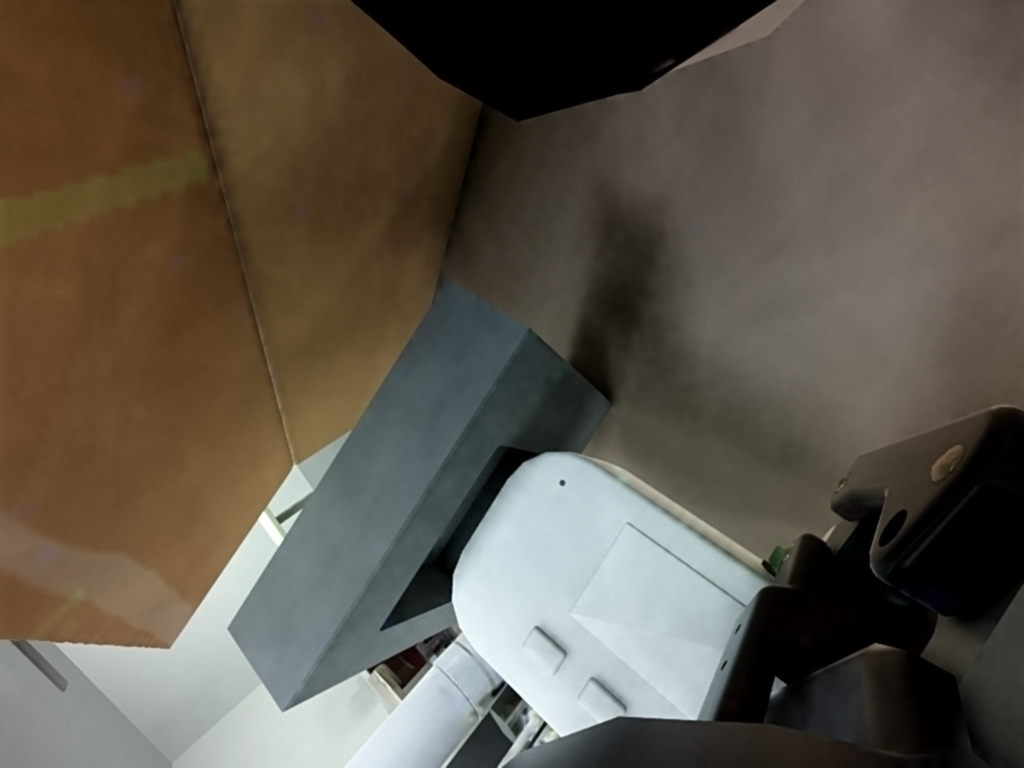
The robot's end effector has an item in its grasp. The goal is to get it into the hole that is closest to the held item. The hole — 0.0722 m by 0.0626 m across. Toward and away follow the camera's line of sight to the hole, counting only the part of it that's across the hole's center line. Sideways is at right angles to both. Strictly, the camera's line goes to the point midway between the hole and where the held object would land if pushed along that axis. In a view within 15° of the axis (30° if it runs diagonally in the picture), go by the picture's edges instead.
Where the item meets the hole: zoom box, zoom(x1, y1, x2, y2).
zoom(340, 250, 810, 720)
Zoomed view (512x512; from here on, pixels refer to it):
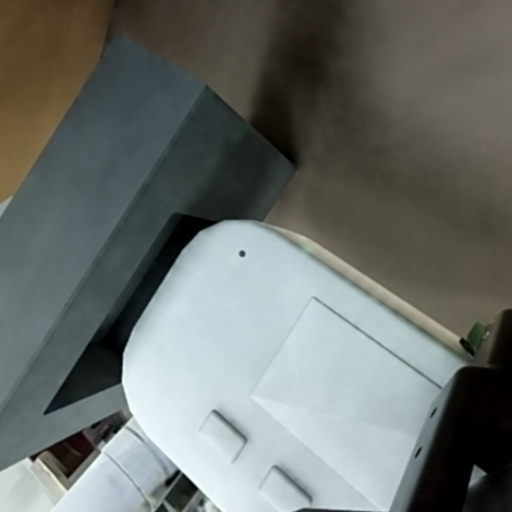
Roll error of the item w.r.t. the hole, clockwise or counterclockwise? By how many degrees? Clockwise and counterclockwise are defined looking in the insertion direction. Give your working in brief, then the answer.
Across its leading end, its midline runs from [160, 335] to [225, 233]
Matched to the hole, that would run from [160, 335] to [225, 233]
So it's rolled about 0°
Answer: 0 degrees
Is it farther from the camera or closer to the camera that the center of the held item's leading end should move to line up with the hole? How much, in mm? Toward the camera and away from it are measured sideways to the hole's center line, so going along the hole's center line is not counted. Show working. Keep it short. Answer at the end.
Leading end at [192, 285], hole at [153, 307]
Gap along the axis ≈ 5.2 mm
Pushed straight in, it lands at [181, 276]
Its miss has a component of 2.6 px farther from the camera
Scale that way ≈ 0.88 px/mm
Offset = 2.6 / 0.88 = 3.0 mm
Answer: Closer, 3.0 mm
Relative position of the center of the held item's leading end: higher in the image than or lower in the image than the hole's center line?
Higher
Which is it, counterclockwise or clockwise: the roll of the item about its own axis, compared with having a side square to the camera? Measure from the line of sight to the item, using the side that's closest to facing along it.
Counterclockwise
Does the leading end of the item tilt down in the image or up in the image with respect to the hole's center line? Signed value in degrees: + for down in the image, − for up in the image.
1
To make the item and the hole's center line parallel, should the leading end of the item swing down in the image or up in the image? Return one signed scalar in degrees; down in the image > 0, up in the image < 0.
-1
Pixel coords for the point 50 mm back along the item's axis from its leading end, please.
[315, 382]
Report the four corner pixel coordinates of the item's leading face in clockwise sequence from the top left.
[193, 228], [248, 237], [192, 326], [118, 348]
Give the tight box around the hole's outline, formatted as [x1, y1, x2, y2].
[40, 211, 236, 417]
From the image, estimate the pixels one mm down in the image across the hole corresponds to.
3.0
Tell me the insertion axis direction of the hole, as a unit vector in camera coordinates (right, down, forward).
[-0.75, -0.50, 0.44]
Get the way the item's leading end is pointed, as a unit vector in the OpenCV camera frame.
[-0.76, -0.49, 0.43]
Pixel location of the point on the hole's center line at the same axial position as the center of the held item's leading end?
[164, 316]
